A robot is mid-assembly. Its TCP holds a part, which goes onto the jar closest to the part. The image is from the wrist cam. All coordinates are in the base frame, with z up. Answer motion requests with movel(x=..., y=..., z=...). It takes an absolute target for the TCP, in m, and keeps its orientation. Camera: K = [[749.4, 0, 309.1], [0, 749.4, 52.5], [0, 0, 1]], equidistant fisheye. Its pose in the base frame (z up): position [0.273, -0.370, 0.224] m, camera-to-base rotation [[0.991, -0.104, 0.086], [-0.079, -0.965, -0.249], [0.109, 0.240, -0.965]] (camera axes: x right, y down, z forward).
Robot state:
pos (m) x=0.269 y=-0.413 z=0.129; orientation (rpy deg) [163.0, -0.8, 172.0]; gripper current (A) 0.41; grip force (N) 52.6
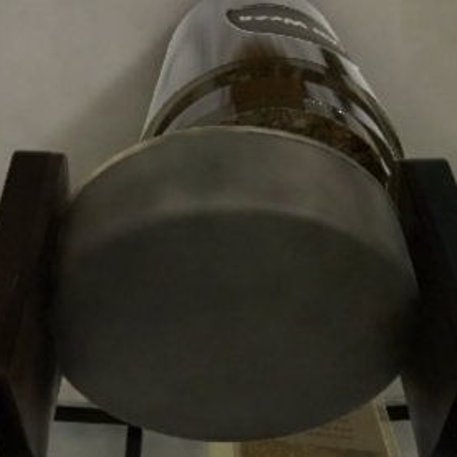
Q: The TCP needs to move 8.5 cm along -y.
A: movel(x=0.269, y=-0.498, z=0.129)
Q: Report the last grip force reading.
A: 52.6 N
